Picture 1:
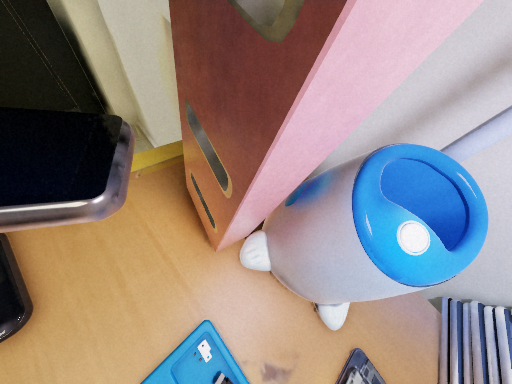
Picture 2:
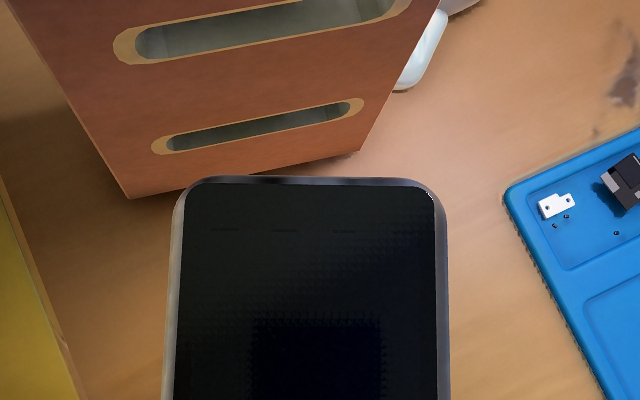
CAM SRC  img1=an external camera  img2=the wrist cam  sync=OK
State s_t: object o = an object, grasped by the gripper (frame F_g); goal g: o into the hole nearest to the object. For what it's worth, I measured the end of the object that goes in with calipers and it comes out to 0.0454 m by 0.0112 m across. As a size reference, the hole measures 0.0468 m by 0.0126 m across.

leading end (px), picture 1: x=130, y=160
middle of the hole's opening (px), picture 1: x=205, y=146
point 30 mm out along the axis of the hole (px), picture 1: x=125, y=159
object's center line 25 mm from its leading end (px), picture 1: x=32, y=162
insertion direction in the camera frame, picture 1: [0.82, -0.30, 0.49]
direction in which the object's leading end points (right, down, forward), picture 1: [0.92, -0.09, 0.37]
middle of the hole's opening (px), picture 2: x=268, y=23
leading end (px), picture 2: x=310, y=177
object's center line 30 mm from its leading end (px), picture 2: x=306, y=360
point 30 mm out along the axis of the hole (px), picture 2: x=310, y=185
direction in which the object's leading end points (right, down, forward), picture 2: [0.02, -0.98, 0.21]
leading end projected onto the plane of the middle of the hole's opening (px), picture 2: x=270, y=24
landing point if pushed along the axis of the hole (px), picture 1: x=205, y=147
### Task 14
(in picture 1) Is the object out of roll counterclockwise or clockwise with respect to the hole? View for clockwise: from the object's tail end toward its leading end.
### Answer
counterclockwise
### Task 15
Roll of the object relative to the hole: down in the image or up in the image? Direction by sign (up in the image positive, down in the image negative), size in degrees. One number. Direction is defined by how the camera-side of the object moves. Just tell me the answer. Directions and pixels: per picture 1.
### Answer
6
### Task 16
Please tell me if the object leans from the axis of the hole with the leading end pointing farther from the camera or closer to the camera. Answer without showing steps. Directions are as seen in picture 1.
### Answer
closer
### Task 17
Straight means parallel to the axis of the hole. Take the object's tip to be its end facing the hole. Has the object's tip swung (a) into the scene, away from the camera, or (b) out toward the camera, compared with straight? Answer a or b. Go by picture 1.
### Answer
b
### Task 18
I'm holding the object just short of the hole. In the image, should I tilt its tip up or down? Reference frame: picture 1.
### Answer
Up
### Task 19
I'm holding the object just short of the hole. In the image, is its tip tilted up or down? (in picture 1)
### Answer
Down
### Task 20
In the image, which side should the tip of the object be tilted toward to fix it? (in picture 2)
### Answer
Left
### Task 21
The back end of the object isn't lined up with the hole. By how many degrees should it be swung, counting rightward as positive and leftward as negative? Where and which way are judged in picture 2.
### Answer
+15°
